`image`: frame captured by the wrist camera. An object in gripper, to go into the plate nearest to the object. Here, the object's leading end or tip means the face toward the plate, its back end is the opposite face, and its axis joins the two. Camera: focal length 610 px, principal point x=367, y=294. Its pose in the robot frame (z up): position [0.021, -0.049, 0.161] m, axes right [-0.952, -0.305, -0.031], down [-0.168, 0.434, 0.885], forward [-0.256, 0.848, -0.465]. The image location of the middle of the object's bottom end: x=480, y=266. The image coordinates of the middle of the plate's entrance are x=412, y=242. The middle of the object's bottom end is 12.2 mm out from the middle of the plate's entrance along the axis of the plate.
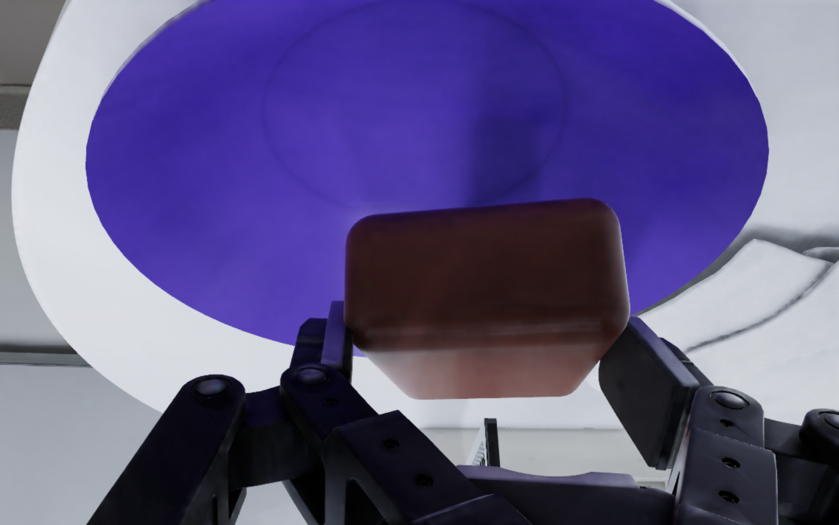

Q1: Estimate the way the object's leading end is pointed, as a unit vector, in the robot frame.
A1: [0.08, -0.16, -0.98]
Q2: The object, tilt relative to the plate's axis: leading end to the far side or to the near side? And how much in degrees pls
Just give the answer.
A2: 11° to the near side
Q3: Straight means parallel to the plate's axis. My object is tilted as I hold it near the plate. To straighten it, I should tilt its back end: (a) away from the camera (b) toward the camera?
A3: b
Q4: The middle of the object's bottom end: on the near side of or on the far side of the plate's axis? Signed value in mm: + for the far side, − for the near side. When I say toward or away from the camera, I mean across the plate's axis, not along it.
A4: -3.8
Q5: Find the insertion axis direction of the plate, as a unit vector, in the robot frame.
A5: [0.00, 0.00, -1.00]
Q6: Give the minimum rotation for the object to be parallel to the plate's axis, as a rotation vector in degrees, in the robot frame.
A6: [9, 5, 0]
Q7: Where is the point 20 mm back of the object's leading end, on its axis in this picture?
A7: x=483, y=329
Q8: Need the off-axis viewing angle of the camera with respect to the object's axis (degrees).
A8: 70
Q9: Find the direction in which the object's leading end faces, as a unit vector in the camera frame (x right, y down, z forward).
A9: [0.00, -0.95, 0.30]
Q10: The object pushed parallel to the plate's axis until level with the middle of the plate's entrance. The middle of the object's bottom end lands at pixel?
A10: x=478, y=233
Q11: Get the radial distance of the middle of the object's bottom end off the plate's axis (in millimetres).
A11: 21.5
